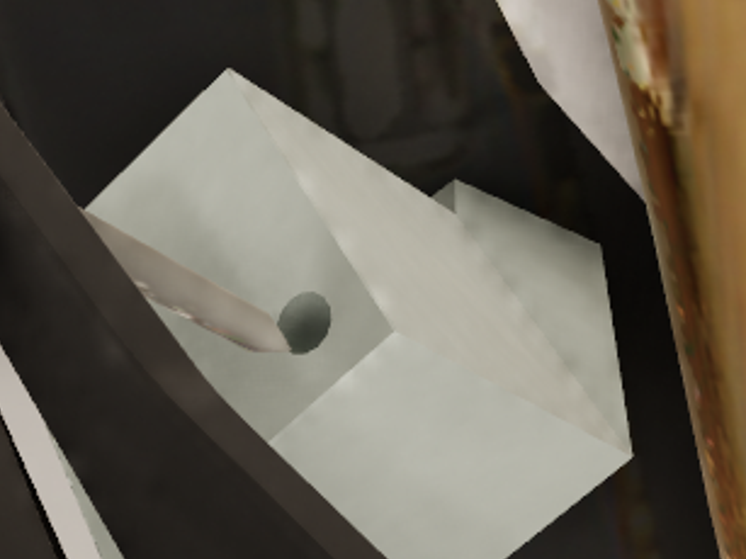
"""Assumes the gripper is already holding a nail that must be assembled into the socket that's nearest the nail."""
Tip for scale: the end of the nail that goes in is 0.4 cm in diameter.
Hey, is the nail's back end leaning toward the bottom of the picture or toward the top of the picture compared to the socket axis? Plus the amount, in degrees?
2° up
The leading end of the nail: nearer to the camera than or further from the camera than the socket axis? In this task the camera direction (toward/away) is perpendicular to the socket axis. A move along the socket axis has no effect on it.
nearer
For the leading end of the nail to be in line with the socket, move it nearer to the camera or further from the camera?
further
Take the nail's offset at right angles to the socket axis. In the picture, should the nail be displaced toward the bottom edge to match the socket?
No
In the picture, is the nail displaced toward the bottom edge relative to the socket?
Yes
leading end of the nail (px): (287, 348)
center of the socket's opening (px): (303, 323)
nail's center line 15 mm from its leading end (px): (186, 293)
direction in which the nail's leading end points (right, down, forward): [0.66, 0.39, 0.64]
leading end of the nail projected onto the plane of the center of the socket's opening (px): (311, 359)
